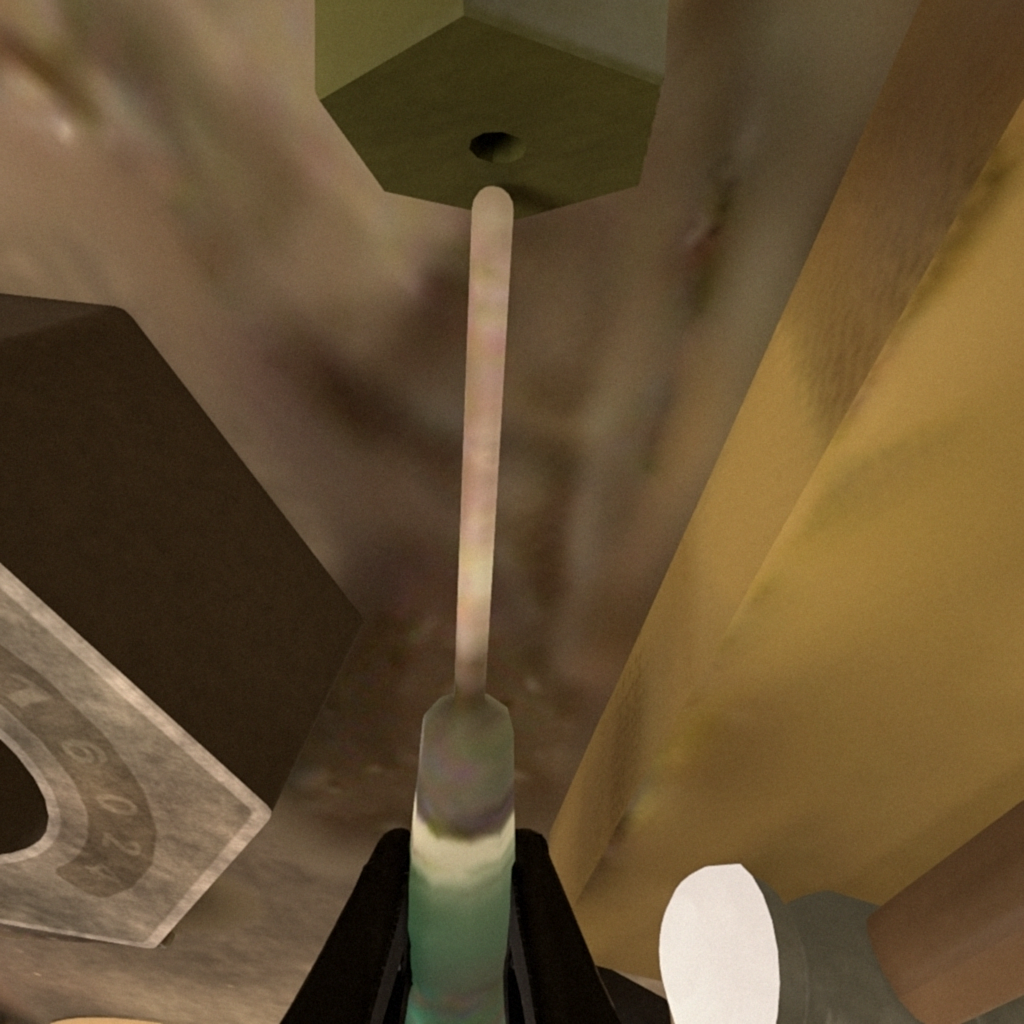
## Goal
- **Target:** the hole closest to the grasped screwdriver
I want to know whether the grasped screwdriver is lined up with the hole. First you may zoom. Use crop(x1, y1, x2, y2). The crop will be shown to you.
crop(240, 10, 780, 550)
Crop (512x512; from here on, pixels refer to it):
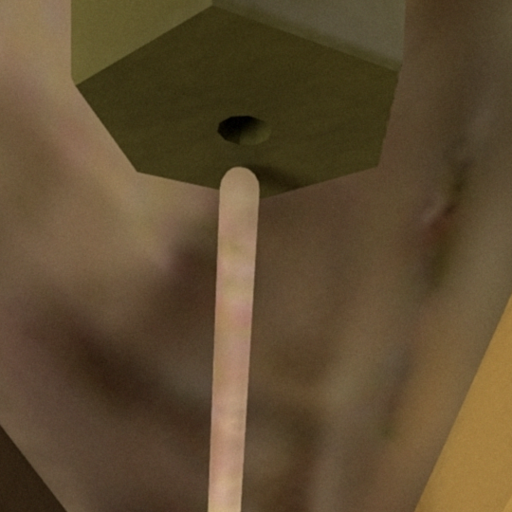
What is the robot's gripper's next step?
Swing the grasped screwdriver's back end 14° closer to the camera, pivoting on its leading end. Shift the grasped screwdriver 5.6 mm closer to the camera. Then guide it straight in.
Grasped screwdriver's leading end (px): (240, 167)
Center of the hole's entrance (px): (244, 131)
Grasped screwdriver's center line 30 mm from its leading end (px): (226, 454)
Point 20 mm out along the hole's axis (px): (238, 359)
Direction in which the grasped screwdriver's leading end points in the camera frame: [0.07, -0.94, -0.33]
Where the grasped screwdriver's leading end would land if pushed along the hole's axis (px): (240, 161)
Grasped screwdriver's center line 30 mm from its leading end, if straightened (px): (232, 467)
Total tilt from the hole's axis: 14°
